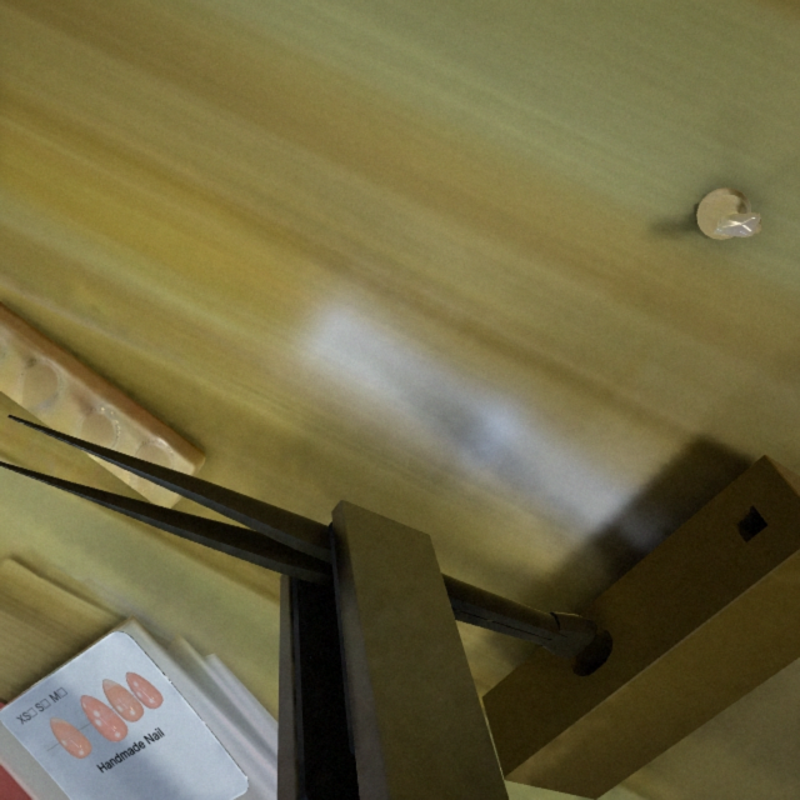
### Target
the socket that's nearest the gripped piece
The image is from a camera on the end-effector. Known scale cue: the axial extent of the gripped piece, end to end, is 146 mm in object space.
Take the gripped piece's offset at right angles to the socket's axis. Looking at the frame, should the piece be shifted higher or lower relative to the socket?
Lower
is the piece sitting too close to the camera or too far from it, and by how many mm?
too far from the camera, 2.5 mm
